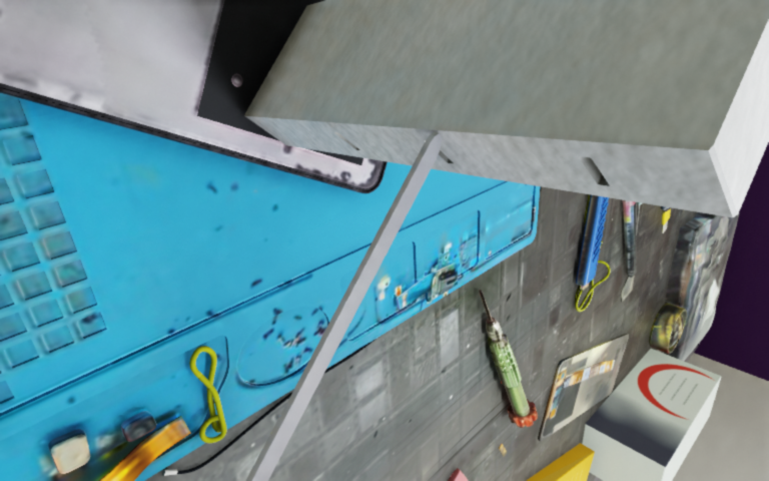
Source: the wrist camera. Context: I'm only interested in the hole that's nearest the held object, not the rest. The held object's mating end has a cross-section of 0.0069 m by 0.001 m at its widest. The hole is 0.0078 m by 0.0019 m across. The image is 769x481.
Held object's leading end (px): (438, 135)
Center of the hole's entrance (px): (439, 152)
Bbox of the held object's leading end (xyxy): [433, 127, 443, 143]
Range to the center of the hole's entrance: 9.2 cm
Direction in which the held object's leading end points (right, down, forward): [0.46, -0.88, 0.10]
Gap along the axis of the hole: 0.4 mm
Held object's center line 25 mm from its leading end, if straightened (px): (370, 267)
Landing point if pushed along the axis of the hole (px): (439, 133)

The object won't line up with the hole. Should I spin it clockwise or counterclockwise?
Spin it 31° counterclockwise.

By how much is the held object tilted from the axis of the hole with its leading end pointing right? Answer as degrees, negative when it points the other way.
0

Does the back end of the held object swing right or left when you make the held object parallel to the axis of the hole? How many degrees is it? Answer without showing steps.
0 degrees

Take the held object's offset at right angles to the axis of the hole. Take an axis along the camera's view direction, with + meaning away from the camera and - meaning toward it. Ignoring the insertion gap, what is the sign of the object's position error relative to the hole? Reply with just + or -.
-

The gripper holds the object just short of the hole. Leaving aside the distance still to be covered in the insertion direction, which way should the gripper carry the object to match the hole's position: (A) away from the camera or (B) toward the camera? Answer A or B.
A

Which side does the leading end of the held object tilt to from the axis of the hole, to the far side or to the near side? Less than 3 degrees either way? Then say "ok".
ok
